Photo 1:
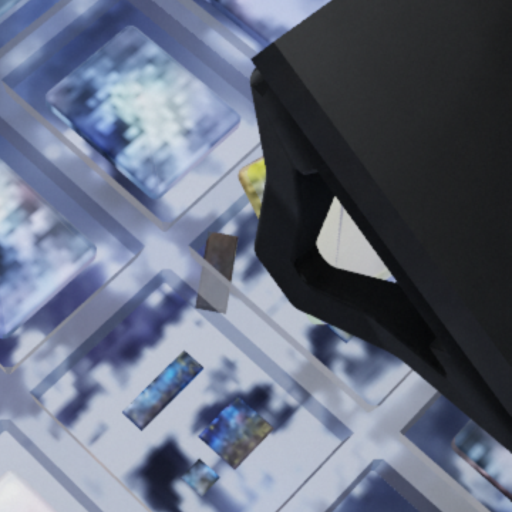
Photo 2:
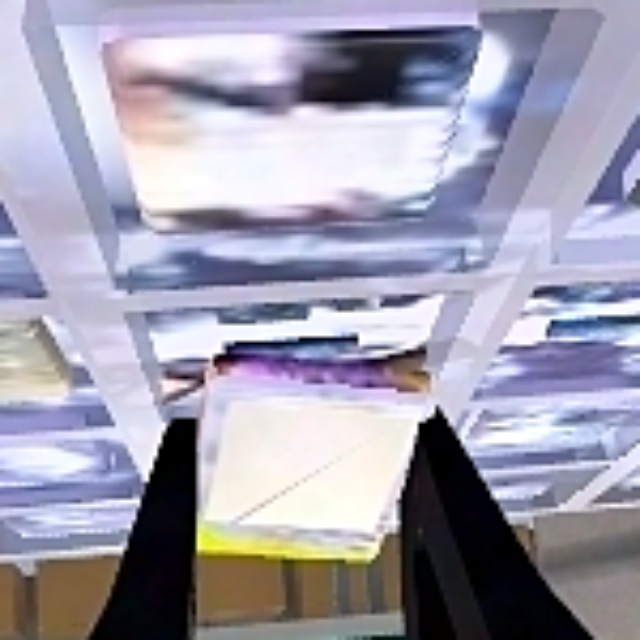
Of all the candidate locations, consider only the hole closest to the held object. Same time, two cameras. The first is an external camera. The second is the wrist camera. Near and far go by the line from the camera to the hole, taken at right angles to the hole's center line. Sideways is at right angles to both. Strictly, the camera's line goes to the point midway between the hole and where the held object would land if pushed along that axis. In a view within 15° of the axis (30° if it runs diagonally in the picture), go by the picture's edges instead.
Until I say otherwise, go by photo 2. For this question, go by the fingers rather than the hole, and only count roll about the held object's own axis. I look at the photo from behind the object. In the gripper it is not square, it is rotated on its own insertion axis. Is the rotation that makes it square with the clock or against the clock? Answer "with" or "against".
against

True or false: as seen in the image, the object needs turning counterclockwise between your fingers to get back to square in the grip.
True

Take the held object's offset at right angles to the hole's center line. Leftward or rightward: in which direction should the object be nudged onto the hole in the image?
Rightward

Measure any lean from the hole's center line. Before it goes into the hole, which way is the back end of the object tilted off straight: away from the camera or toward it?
The back end is tilted 28° toward the camera.

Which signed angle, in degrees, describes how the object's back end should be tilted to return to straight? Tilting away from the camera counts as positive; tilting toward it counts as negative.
+28°

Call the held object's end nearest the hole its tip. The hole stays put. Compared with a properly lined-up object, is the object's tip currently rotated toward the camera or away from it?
The tip is rotated 28° away from the camera.

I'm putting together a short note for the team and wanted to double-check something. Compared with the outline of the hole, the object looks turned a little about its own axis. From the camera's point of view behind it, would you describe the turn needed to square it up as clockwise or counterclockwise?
Counterclockwise

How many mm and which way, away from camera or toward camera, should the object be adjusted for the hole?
6.8 mm toward the camera.

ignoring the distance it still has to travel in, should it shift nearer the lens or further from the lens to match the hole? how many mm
nearer the lens, 6.8 mm
